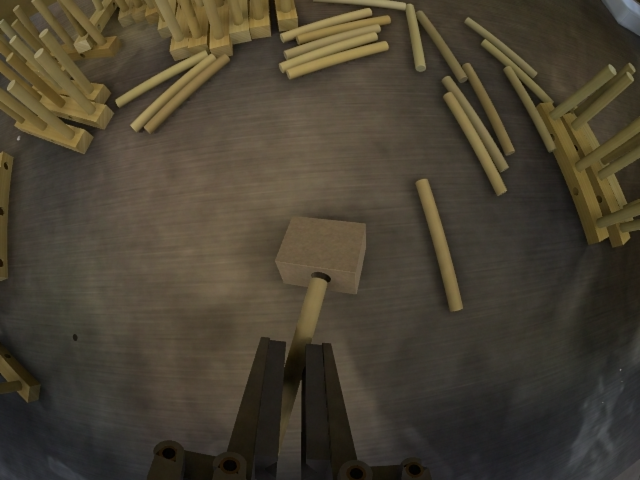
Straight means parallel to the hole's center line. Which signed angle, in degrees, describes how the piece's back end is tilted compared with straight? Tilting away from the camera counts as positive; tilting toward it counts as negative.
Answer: +8°

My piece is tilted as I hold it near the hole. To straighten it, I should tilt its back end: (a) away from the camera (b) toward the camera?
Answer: b

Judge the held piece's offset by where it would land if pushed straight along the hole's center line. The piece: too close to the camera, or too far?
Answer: Too close

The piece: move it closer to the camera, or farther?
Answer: Farther

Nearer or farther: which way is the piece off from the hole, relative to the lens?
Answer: Nearer
